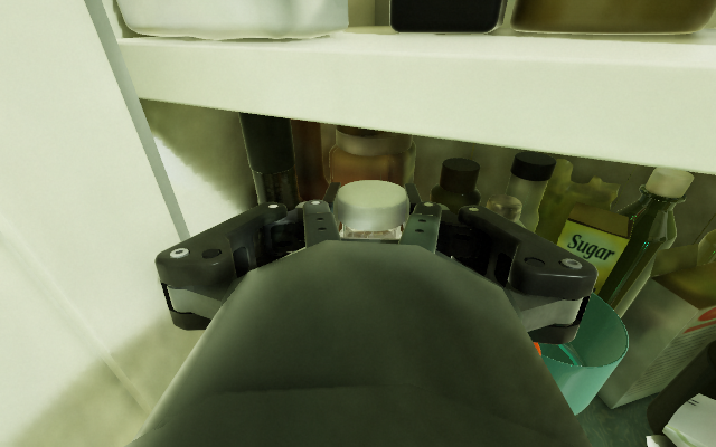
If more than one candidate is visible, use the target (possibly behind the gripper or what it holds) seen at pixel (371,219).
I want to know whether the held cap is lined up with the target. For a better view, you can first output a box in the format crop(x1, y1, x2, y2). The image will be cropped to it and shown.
crop(300, 150, 430, 280)
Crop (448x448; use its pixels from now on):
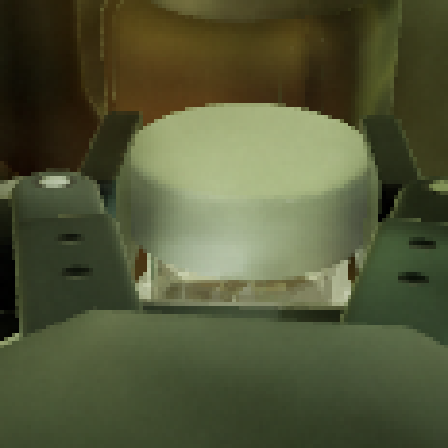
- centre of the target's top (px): [246, 240]
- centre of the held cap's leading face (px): [248, 221]
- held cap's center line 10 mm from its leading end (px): [249, 166]
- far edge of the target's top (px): [247, 189]
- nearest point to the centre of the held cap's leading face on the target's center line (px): [247, 220]
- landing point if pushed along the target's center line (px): [247, 241]
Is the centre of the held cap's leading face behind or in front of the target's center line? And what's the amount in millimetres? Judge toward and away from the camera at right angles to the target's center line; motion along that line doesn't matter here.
0.2 mm in front
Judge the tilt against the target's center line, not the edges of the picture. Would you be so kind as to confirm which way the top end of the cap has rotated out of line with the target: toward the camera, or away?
Away
